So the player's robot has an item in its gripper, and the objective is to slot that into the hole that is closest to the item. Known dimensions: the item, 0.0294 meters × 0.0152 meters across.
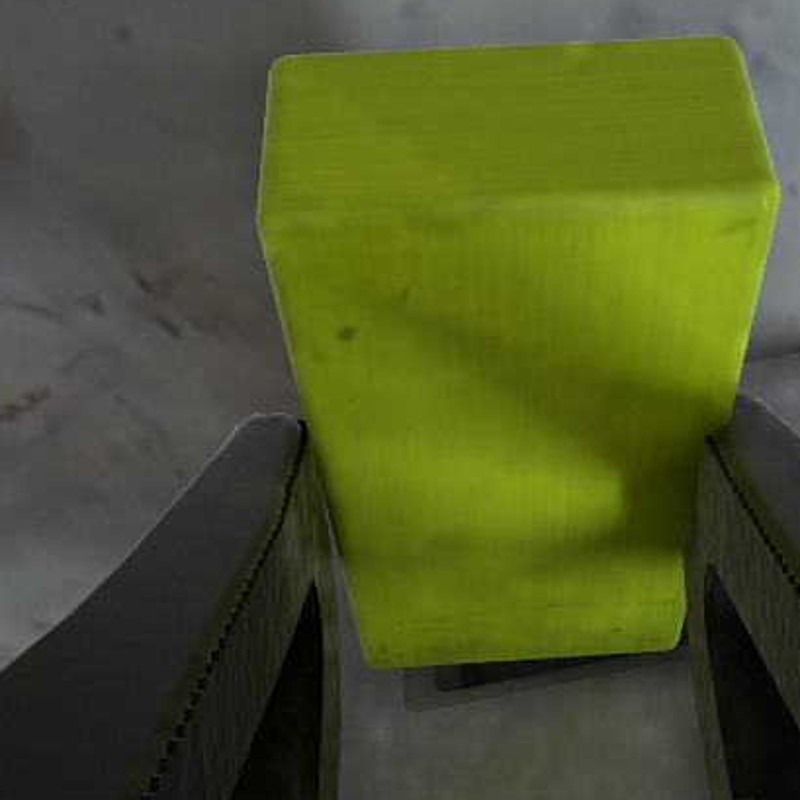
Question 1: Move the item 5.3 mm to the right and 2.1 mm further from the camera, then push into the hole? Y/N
No. Tilt the item's back end 9° to the left and 16° further from the camera, pivoting on its leading end. Then make that move, and guide it straight in.

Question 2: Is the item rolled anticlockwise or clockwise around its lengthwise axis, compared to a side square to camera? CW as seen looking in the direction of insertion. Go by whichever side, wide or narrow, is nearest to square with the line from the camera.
Anticlockwise

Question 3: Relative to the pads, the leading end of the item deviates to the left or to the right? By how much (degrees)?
Left, 1°
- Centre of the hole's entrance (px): x=577, y=602
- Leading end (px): x=517, y=592
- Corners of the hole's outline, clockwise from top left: x=432, y=574, x=709, y=516, x=740, y=634, x=434, y=694
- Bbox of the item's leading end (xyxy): [364, 516, 680, 674]
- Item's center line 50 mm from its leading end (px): x=513, y=218
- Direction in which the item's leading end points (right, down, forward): [0.01, 0.59, 0.81]
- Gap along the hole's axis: 6.5 mm
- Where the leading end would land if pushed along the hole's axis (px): x=532, y=633
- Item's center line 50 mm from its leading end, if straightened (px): x=358, y=133
